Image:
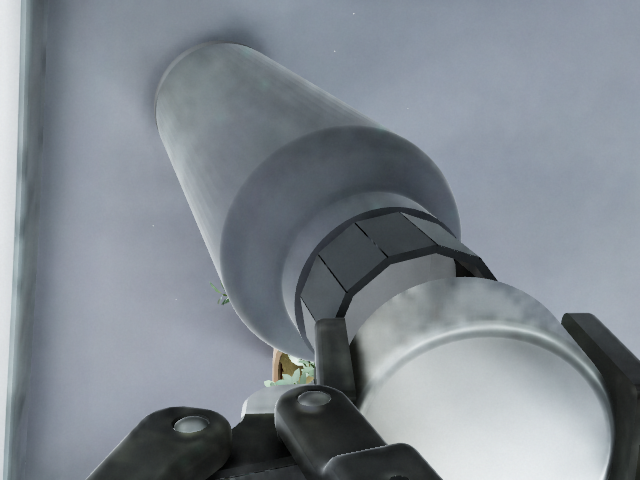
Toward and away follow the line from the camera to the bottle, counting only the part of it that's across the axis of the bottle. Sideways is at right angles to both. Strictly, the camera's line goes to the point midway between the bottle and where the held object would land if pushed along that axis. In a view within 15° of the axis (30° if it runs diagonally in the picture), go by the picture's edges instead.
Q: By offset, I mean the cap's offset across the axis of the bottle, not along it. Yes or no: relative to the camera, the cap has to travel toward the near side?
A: Yes

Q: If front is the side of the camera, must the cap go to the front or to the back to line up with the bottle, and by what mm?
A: To the front, 5.5 mm.

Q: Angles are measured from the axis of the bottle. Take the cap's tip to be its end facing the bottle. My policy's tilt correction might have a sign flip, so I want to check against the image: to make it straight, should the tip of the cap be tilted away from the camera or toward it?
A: The tip should be tilted toward the camera.

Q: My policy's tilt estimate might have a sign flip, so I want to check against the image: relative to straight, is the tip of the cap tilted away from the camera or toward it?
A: The tip is tilted away from the camera.

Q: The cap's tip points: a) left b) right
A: b
